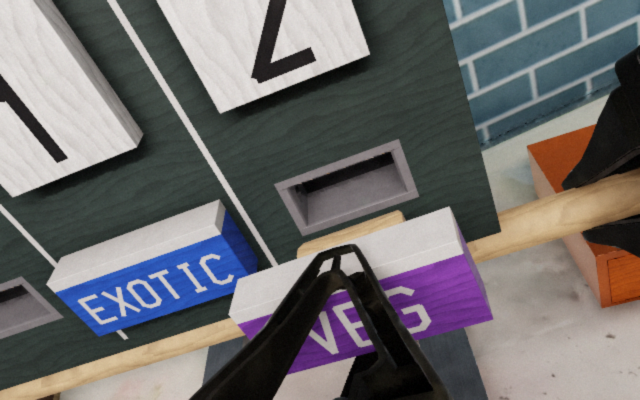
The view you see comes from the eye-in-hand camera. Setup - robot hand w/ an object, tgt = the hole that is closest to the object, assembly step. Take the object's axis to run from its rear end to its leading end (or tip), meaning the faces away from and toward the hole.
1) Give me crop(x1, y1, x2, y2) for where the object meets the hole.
crop(220, 80, 500, 360)
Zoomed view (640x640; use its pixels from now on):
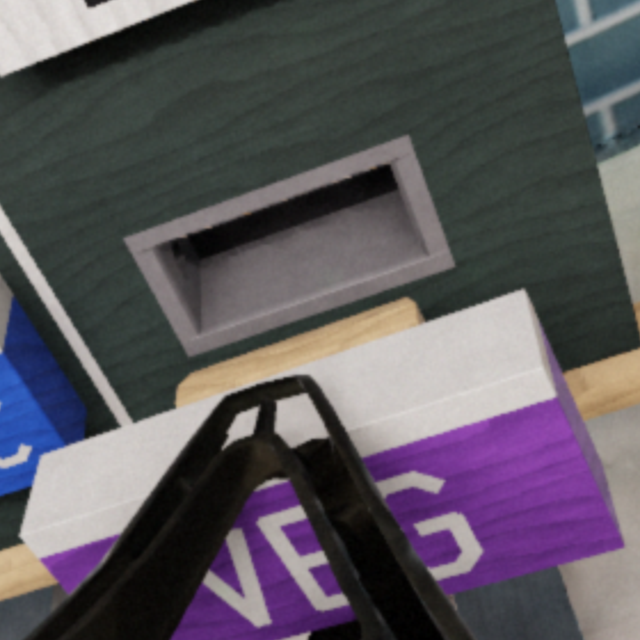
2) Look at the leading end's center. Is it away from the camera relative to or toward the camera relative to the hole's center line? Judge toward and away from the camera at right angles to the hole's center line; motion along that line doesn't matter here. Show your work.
Leading end at (316, 369), hole at (291, 252)
Gap along the axis ≈ 21.7 mm
Pushed straight in, it lands at (303, 289)
Its miss has a component of 38.2 px away from the camera
Scale that way ≈ 4.73 px/mm
Offset = 38.2 / 4.73 = 8.1 mm
Answer: Away
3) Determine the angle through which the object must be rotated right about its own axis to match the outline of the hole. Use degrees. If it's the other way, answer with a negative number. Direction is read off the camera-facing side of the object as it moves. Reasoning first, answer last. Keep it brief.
Across its leading end, its midline runs from (209, 406) to (429, 331)
Matched to the hole, that would run from (205, 399) to (433, 338)
So it's rolled about 5° left
Answer: +5
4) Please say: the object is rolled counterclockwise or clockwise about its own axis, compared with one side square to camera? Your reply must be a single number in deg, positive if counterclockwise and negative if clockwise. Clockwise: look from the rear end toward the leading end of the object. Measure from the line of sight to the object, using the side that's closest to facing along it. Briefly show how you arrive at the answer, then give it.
Across its leading end, its midline runs from (209, 406) to (429, 331)
Square to the camera, that would run from (196, 369) to (437, 370)
So it's rolled about 24° counterclockwise
Answer: +24
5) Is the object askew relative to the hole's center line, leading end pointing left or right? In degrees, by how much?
Right, 6°
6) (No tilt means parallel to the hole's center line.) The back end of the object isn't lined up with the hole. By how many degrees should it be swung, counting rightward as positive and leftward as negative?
+6°
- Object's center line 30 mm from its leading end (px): (316, 509)
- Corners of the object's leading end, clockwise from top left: (186, 371), (409, 292), (448, 368), (231, 439)
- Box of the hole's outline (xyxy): [154, 162, 426, 334]
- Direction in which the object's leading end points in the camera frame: [0.06, -0.58, 0.81]
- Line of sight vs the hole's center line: 35°
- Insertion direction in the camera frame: [-0.04, -0.58, 0.82]
